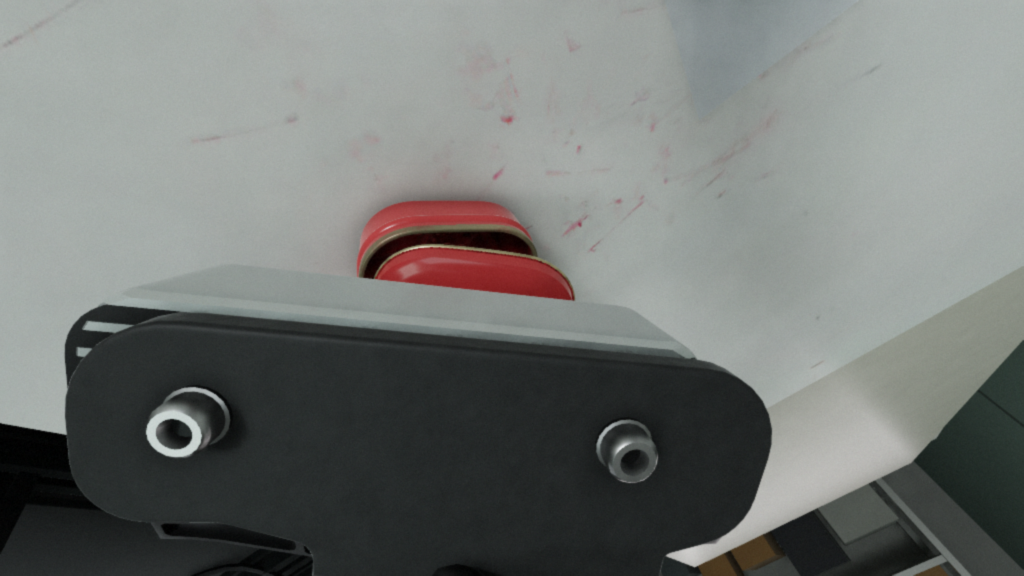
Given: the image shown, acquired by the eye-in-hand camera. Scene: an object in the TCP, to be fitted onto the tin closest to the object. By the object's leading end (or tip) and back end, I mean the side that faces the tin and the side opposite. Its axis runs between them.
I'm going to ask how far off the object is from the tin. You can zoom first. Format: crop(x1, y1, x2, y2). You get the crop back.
crop(230, 140, 600, 510)
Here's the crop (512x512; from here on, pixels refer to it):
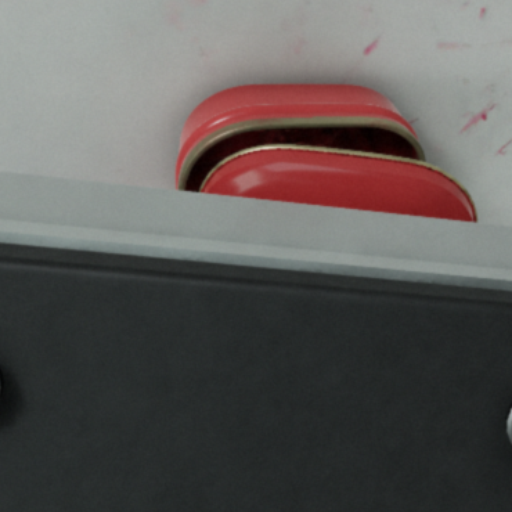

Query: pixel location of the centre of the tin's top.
[301, 271]

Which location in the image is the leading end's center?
[328, 309]

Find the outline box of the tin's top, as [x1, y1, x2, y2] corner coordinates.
[178, 121, 426, 376]

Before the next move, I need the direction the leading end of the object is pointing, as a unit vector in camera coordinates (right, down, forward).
[-0.03, -0.63, 0.78]

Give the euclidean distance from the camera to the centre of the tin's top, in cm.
21.7 cm

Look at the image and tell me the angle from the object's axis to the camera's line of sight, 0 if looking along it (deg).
49 degrees

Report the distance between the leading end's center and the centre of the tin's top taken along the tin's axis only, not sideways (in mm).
18.9 mm

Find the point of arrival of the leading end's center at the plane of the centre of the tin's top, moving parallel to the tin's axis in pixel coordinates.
[317, 269]

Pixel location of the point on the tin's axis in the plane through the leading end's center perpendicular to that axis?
[311, 311]

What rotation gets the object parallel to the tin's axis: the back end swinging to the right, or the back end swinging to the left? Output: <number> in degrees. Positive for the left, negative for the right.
-15

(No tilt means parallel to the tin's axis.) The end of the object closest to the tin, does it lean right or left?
It leans right.

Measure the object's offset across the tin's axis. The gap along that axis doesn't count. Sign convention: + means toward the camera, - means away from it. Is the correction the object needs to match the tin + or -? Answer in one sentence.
The correction is +.

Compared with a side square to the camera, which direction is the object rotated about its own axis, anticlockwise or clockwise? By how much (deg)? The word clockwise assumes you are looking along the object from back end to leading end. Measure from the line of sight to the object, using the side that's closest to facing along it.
Clockwise, 2 degrees

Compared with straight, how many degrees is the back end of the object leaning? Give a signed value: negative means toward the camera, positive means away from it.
-6°

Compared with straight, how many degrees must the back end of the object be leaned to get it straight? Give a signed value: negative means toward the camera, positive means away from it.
+6°
